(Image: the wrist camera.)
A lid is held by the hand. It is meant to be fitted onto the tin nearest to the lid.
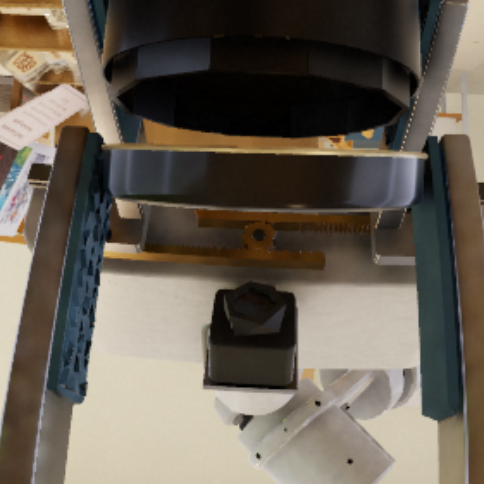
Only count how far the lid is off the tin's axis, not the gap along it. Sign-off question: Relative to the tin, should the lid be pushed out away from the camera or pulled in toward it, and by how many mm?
In toward the camera, 7.5 mm
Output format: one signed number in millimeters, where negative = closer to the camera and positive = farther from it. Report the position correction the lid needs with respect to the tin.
-7.5
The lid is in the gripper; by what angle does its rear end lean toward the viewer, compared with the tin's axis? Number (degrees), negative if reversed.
-8
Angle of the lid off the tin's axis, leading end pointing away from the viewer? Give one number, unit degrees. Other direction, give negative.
-8
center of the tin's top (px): (259, 111)
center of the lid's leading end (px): (264, 151)
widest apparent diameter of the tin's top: 297 px
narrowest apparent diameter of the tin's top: 66 px
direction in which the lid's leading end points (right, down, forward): [0.03, -0.99, 0.13]
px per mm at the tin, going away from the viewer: 1.1
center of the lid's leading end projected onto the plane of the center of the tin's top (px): (266, 119)
